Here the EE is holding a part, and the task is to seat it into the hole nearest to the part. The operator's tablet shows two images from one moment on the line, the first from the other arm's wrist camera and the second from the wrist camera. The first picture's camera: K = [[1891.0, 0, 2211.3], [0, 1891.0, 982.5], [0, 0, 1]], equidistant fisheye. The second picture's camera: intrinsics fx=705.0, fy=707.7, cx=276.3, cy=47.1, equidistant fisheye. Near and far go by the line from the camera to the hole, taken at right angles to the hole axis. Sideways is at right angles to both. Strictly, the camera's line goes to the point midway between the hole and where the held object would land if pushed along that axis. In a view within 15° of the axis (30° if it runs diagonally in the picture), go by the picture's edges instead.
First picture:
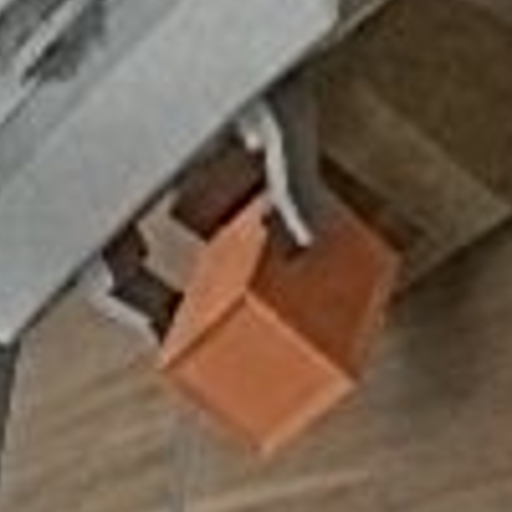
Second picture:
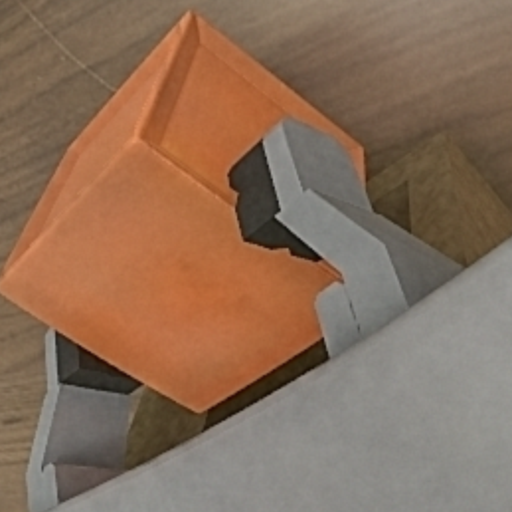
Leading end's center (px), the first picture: [302, 251]
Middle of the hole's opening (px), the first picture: [318, 225]
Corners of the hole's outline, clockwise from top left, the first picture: [212, 219], [307, 139], [427, 233], [329, 304]
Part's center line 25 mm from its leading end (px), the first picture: [279, 309]
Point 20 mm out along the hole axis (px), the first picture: [300, 277]
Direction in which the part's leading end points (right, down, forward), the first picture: [-0.31, -0.89, 0.34]
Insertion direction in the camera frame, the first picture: [-0.19, -0.95, 0.25]
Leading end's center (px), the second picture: [286, 280]
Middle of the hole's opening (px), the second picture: [311, 304]
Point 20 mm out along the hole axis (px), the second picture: [255, 251]
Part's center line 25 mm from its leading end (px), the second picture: [200, 221]
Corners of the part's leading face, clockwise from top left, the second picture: [228, 261], [365, 147], [374, 306], [199, 416]
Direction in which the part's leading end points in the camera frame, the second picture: [0.75, 0.62, 0.24]
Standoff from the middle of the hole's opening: 10.6 mm
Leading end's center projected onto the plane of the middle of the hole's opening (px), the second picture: [315, 307]
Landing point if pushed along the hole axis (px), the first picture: [311, 224]
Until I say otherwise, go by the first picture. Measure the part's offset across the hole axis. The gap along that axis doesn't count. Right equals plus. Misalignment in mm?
-2.4 mm
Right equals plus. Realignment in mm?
2.4 mm
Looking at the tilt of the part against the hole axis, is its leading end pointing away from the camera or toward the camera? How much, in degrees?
8.9 degrees away
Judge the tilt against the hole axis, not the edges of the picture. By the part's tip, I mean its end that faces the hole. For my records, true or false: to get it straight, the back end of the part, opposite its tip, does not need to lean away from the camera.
False
